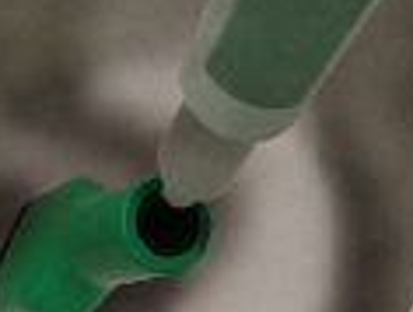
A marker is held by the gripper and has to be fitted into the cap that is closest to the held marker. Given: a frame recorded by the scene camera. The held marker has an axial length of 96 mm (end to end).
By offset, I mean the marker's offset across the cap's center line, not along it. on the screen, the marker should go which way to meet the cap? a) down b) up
a
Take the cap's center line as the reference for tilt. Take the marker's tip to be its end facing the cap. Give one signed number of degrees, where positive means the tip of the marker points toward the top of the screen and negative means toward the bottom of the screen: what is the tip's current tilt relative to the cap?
-19
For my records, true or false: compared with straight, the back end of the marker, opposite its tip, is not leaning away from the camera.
True
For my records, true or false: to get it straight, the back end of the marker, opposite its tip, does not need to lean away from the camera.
False
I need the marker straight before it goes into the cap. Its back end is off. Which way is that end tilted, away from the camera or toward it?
Toward the camera.
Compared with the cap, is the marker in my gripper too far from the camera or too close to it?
It's too close to the camera.
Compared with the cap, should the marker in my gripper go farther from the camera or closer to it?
It should go farther from the camera.
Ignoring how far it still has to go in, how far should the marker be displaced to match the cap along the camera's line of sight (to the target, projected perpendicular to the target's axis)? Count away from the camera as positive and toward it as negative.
+2.6 mm
